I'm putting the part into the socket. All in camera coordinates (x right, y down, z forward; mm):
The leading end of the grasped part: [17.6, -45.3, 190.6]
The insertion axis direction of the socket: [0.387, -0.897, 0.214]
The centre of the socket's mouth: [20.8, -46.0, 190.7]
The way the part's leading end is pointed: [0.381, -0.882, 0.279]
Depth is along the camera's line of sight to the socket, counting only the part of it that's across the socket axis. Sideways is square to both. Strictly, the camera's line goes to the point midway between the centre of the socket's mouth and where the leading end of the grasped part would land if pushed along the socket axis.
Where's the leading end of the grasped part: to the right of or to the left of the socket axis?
Left

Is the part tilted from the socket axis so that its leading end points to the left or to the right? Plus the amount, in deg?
0°

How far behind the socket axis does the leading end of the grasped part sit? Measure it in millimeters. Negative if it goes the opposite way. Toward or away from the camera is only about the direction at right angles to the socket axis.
0.3

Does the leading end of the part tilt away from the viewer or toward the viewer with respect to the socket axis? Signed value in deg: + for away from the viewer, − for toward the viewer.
4
